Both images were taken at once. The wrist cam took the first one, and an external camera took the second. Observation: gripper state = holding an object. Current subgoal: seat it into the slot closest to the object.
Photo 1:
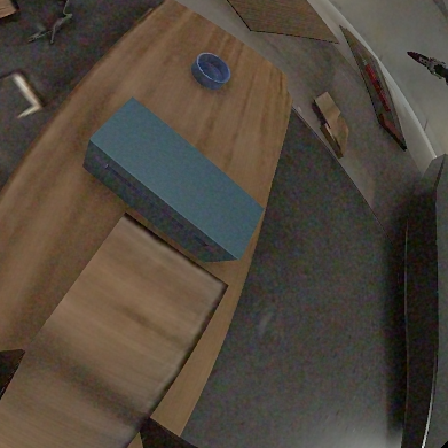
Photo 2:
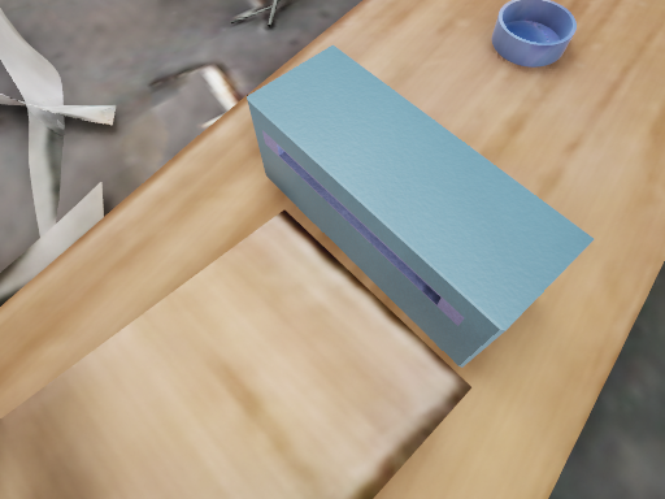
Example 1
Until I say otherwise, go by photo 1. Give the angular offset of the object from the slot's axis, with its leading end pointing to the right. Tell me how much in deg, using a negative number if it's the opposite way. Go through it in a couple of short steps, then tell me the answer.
Leading end at (178, 251)
50 mm back along its center line: (120, 342)
If it were straight, that would be at (118, 341)
The difference has a component of 2.2 px to the right
At about 2.31 px/mm, that's 2.2 / 2.31 = 1.0 mm
Its back end leans asin(1.0 / 50) = 1° that way, so its leading end points to the left
Answer: -1

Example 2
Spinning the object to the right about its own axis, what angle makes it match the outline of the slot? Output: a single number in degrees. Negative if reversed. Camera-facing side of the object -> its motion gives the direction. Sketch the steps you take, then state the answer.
Across its leading end, its midline runs from (125, 212) to (227, 284)
Matched to the slot, that would run from (125, 211) to (225, 284)
So it's rolled about 3° to the left
Answer: 3

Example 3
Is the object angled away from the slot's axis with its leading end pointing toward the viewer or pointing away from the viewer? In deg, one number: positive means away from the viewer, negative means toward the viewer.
1
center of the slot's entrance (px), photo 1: (157, 207)
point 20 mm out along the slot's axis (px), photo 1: (134, 240)
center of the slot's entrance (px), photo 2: (350, 218)
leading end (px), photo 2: (367, 290)
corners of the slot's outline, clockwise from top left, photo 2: (276, 144), (441, 297), (436, 305), (279, 155)
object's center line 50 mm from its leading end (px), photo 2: (190, 444)
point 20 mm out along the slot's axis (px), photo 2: (293, 262)
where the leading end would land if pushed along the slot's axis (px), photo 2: (404, 258)
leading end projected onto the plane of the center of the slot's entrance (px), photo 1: (192, 230)

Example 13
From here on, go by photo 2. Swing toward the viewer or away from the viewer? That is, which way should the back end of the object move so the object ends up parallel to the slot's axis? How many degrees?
away, 1°

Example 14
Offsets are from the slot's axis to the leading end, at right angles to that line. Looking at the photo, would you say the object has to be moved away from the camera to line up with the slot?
Yes

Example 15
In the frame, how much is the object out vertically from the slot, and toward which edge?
16.8 mm, toward the bottom edge

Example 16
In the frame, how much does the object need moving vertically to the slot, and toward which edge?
16.8 mm, toward the top edge
